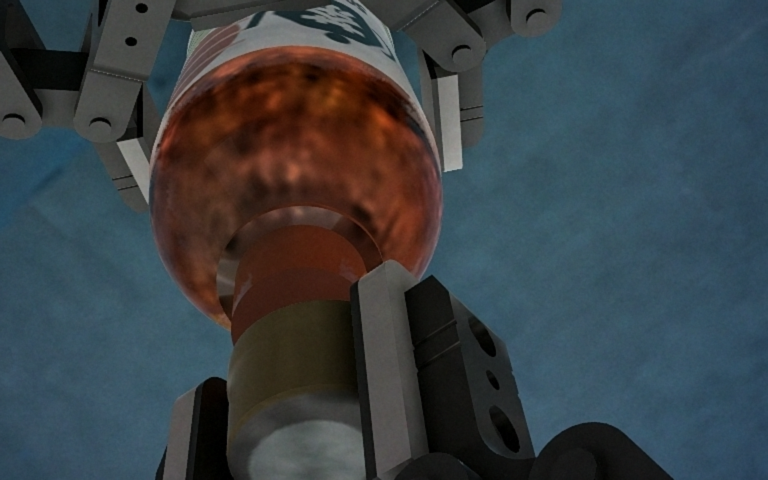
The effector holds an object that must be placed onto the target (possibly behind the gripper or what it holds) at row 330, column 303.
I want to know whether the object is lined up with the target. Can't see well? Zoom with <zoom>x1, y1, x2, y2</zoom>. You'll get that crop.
<zoom>160, 120, 520, 480</zoom>
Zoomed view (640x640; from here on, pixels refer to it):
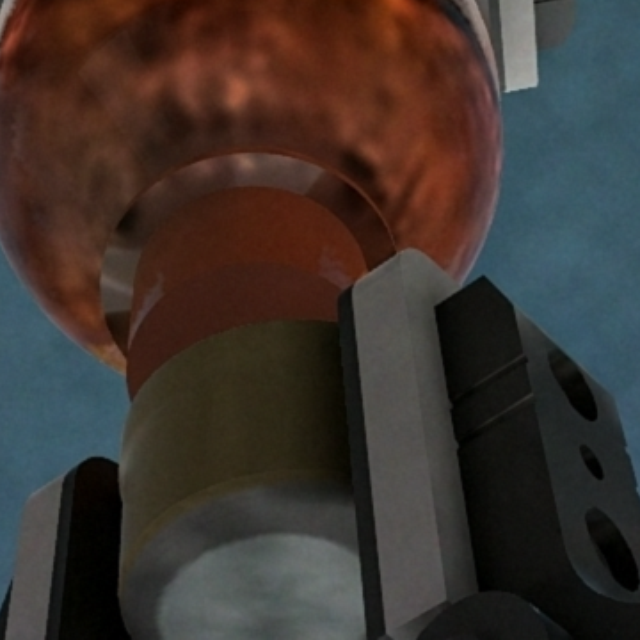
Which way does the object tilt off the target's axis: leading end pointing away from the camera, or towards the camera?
towards
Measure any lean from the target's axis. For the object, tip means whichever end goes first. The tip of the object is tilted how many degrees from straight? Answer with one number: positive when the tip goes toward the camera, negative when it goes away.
+11.9°
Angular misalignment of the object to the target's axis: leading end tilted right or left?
right
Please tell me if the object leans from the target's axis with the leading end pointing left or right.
right
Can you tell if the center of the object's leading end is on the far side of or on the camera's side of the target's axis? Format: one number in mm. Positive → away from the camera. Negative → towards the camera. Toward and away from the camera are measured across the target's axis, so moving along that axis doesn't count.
-2
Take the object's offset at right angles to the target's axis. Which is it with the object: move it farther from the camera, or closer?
Move it farther from the camera, 2 mm.
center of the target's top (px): (255, 374)
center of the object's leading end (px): (295, 445)
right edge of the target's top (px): (383, 365)
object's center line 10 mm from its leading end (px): (298, 532)
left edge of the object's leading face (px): (121, 454)
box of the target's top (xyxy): [126, 261, 382, 479]
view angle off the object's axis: 46.4 degrees
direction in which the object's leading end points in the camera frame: [-0.07, -0.62, 0.78]
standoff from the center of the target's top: 15 mm
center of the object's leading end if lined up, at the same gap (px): (259, 464)
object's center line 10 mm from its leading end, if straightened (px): (301, 513)
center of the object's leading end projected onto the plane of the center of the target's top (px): (288, 357)
